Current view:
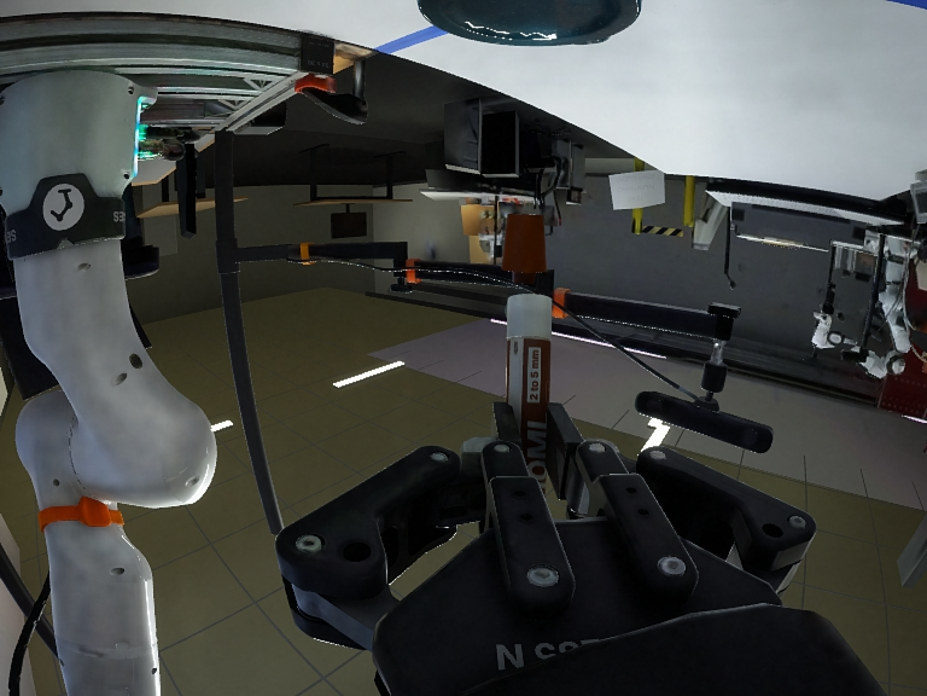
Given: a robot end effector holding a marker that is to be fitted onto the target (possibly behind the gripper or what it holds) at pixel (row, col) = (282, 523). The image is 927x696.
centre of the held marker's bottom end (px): [529, 299]
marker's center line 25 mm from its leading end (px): [528, 361]
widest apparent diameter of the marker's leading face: 44 px
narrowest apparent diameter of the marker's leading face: 11 px
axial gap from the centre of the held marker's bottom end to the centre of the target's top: 5.9 mm
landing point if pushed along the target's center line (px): [530, 284]
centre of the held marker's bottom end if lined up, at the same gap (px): [523, 296]

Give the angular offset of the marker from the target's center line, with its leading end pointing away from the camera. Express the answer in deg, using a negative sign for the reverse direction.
24.5

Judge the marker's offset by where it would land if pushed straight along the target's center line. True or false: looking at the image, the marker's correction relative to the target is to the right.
False

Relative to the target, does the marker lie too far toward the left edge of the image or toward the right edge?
It lies too far toward the right edge.

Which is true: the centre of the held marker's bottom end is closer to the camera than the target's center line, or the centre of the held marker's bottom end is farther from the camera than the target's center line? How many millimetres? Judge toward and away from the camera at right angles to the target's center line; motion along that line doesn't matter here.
Hard to tell from this view: somewhere between 17.0 mm closer and 3.0 mm closer. I'd look again from closer, or from another side.
